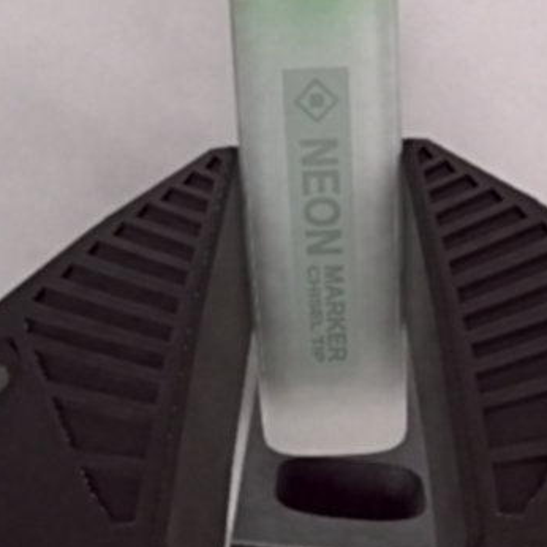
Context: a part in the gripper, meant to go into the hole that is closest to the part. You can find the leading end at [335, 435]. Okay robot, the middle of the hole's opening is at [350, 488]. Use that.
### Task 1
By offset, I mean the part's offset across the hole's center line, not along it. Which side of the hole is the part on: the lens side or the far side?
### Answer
the far side
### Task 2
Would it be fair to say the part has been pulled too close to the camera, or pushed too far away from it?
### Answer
pushed
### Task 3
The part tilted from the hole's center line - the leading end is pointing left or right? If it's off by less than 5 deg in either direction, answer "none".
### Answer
Right
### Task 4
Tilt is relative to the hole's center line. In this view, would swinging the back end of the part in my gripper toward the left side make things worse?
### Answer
Yes
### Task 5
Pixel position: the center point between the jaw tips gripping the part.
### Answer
[324, 222]
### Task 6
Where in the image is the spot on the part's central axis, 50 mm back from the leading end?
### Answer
[320, 153]
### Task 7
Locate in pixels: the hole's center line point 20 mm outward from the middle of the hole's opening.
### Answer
[367, 392]
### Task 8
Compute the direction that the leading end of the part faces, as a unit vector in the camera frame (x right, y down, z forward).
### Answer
[0.04, 0.98, 0.19]
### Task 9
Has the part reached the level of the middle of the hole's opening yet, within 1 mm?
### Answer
No
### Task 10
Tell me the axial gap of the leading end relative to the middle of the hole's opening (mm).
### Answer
6.8 mm
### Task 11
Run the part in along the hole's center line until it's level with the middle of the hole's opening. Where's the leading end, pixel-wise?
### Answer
[330, 466]
